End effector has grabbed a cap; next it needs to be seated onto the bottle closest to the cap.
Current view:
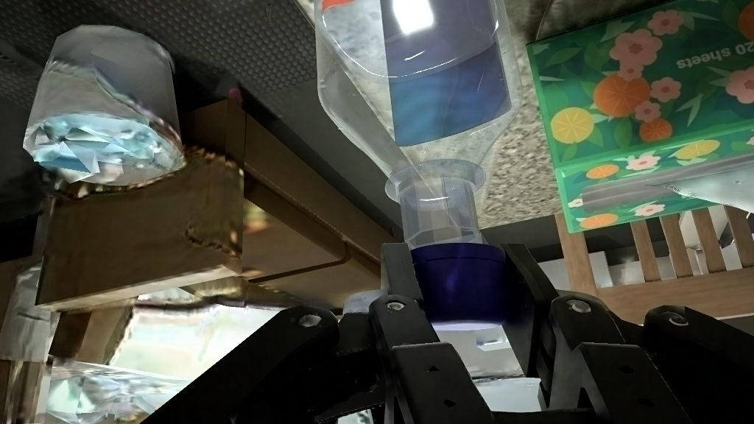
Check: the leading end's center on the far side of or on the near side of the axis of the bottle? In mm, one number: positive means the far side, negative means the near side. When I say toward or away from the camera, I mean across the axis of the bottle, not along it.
-7.3
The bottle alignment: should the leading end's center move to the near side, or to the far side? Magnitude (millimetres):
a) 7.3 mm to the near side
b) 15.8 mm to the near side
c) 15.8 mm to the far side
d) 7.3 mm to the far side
d
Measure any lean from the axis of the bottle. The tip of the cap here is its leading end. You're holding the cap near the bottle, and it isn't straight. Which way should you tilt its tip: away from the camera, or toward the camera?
away
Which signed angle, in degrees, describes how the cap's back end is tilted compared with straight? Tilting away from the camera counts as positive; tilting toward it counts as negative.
+5°
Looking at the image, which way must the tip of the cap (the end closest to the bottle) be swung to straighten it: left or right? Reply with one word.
left
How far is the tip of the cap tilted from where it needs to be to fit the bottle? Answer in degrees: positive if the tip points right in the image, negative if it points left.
+5°
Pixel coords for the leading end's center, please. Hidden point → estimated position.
(454, 255)
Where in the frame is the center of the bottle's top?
(442, 239)
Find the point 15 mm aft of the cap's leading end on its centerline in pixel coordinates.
(456, 306)
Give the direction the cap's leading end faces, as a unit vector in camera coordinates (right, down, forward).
[0.00, -0.95, 0.31]
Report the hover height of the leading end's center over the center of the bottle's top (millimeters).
7.9
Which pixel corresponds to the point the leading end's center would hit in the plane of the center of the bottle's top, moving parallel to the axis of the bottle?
(450, 229)
